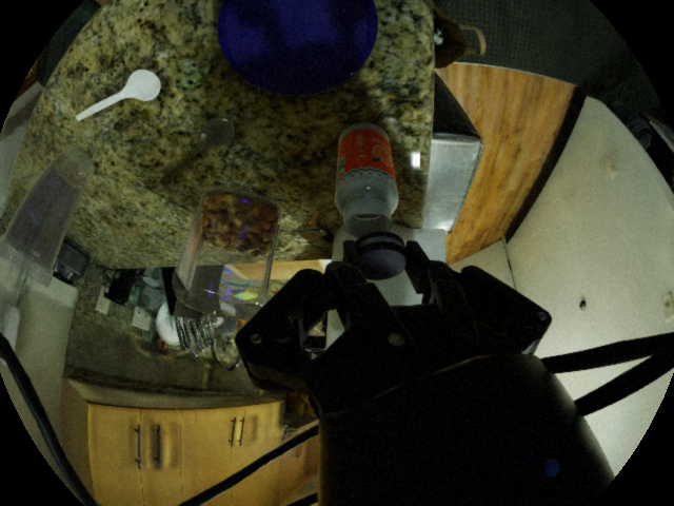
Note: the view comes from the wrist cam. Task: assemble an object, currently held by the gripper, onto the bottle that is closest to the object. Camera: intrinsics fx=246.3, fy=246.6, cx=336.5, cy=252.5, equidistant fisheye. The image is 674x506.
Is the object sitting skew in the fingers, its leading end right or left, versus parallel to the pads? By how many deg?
right, 1°

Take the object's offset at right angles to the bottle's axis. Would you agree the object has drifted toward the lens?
No

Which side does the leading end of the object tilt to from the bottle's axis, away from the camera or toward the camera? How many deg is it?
away, 11°
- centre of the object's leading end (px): (378, 249)
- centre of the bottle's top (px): (367, 226)
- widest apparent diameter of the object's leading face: 54 px
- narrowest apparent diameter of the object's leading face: 35 px
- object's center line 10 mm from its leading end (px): (379, 260)
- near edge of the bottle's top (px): (366, 211)
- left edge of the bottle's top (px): (343, 227)
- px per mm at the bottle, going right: 1.4
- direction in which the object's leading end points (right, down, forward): [0.01, -0.77, 0.64]
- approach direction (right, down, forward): [0.04, -0.88, 0.47]
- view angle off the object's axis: 50°

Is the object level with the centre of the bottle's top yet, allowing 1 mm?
no
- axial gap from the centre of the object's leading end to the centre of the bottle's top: 14.3 mm
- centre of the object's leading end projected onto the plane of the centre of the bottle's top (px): (377, 233)
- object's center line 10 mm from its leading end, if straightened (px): (378, 261)
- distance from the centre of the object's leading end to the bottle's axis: 12.0 mm
